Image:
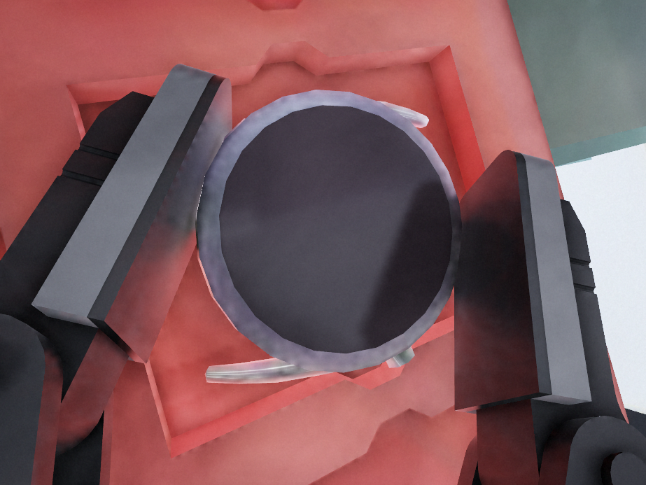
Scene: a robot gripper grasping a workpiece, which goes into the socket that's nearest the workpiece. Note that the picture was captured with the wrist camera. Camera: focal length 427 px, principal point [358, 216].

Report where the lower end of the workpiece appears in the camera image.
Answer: [327, 231]

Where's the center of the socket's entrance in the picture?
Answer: [336, 211]

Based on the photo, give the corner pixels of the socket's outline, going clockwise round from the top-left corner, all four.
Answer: [58, 62], [446, 29], [527, 314], [175, 481]

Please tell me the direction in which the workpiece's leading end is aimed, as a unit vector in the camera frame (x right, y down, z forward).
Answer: [-0.39, 0.13, 0.91]

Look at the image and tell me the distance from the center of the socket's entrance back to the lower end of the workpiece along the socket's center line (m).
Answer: 0.0175

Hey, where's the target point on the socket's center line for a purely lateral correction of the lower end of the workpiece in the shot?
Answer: [368, 200]

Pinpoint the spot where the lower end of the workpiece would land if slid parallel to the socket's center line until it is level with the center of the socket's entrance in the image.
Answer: [301, 237]

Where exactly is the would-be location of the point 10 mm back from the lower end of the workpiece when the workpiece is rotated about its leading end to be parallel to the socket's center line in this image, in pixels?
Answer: [347, 225]

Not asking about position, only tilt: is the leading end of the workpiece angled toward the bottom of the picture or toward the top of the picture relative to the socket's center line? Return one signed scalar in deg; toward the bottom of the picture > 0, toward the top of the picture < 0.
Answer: 1

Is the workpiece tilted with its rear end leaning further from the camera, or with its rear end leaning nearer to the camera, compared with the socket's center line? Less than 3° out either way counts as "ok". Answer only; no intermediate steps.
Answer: ok

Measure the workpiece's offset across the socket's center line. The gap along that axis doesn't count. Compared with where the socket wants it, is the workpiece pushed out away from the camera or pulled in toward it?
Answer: Pulled in

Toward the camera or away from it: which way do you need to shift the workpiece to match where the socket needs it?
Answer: Away

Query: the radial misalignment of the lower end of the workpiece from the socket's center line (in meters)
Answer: 0.0103
